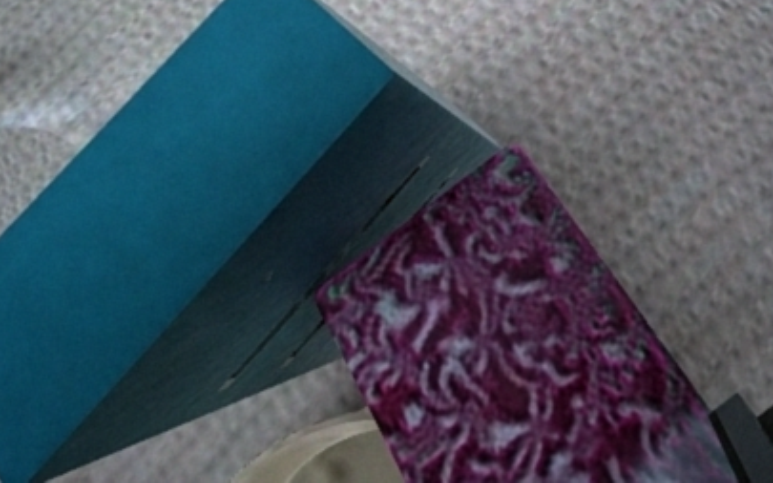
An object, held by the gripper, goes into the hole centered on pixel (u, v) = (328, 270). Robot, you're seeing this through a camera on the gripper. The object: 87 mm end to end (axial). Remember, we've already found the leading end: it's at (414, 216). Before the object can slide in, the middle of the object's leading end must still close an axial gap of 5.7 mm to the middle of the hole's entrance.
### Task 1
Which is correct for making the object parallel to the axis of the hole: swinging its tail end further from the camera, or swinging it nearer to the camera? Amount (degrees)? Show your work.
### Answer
If it were straight, the object would be seen about 73° from end-on
It's seen about 71° from end-on
Its tail end leans 73 - 71 = 2° nearer to the camera, so its leading end points further from the camera
=> further, 2°
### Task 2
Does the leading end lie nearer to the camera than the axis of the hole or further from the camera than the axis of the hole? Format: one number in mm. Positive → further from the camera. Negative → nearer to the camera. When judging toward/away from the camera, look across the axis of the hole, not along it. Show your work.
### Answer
Leading end at (414, 216), hole at (328, 270)
Gap along the axis ≈ 5.7 mm
Pushed straight in, it lands at (396, 199)
Its miss has a component of 4.6 px nearer to the camera
Scale that way ≈ 1.46 px/mm
Offset = 4.6 / 1.46 = 3.2 mm
=> -3.2
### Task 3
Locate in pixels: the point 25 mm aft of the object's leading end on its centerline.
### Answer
(472, 314)
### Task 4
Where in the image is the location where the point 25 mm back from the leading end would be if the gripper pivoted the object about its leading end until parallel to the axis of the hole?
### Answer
(494, 295)
